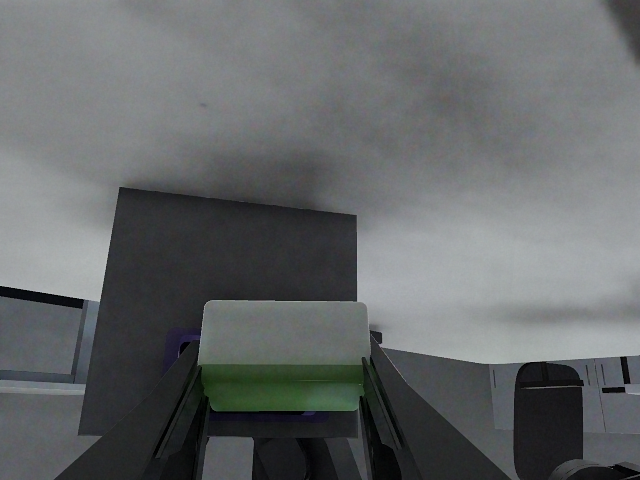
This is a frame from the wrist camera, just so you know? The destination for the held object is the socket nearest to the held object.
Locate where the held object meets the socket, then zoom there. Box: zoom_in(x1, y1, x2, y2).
zoom_in(90, 90, 480, 480)
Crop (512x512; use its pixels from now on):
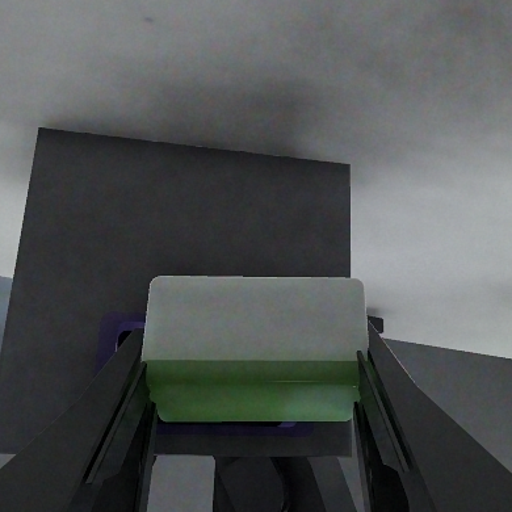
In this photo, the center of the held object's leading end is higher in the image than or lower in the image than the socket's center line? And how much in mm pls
Lower, 0.5 mm
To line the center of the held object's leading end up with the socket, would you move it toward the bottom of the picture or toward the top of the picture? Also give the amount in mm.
Up, 0.5 mm
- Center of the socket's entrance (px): (208, 374)
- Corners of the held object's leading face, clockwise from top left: (168, 330), (346, 331), (351, 422), (159, 422)
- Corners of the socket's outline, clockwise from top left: (118, 320), (299, 331), (297, 427), (107, 423)
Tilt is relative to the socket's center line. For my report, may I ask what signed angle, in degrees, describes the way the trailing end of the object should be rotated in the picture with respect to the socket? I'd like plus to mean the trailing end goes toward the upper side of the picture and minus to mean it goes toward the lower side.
-13°
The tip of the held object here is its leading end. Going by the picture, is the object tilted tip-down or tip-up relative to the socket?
tip-down
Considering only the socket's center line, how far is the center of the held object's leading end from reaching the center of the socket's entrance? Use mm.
Hard to tell from nearly end-on: probably 0 to 13 mm. A look from the side would settle it.
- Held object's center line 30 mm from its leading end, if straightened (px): (281, 366)
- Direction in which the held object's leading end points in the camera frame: [-0.06, 0.54, 0.84]
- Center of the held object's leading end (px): (257, 374)
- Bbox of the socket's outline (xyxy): [107, 320, 299, 427]
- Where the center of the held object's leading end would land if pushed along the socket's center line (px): (251, 376)
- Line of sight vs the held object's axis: 17 deg
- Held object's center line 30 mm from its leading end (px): (257, 336)
